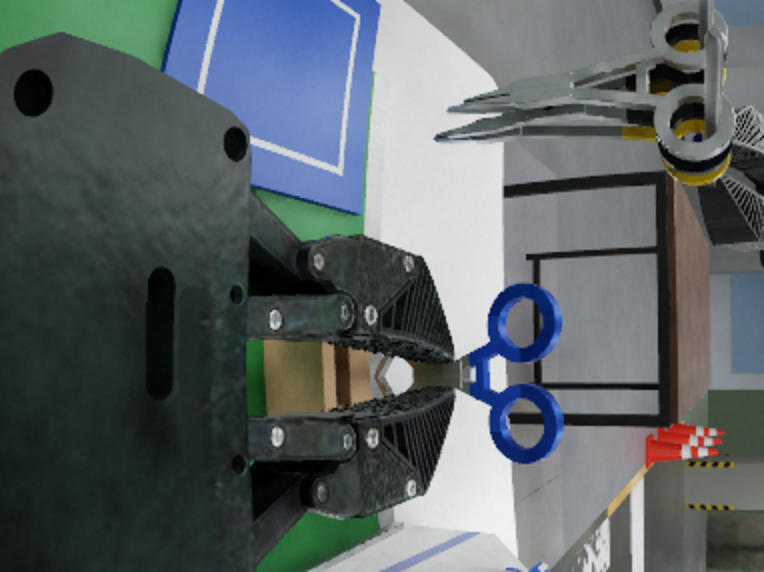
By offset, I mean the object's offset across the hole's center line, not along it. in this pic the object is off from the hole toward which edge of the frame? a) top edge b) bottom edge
b

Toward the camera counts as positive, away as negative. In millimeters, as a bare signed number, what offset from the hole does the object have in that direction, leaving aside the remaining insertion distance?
-19

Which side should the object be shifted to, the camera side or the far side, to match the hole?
The camera side, 19 mm.

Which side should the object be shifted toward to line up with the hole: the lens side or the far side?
the lens side

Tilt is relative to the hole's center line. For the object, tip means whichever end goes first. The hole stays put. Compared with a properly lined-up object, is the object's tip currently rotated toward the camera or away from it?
The tip is rotated 6° away from the camera.
